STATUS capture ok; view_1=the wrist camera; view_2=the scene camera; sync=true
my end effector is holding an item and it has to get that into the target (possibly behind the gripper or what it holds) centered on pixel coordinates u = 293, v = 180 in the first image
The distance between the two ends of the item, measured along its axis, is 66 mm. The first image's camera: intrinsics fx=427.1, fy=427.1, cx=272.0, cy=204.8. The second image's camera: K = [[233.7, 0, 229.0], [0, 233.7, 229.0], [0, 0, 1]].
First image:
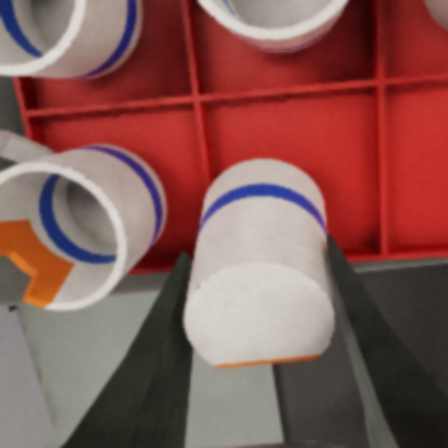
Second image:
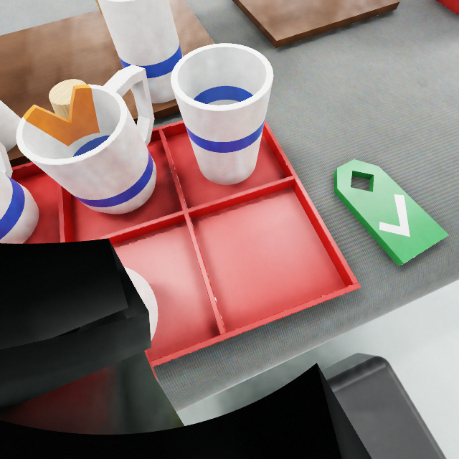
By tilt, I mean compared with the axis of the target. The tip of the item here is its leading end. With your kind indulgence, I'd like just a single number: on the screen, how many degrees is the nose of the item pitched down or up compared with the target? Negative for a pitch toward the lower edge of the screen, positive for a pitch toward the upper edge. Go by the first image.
+12°
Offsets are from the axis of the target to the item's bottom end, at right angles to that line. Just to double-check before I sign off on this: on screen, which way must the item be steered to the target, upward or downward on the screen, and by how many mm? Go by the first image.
Upward, 12.8 mm
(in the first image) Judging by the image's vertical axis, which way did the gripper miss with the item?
Down
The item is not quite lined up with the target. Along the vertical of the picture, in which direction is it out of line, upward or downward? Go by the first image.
Downward
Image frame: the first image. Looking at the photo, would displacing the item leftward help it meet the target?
No
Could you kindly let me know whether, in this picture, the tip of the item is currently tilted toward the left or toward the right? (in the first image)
The tip is tilted toward the left.
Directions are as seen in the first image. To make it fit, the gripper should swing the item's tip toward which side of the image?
Right
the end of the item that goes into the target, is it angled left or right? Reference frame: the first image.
left
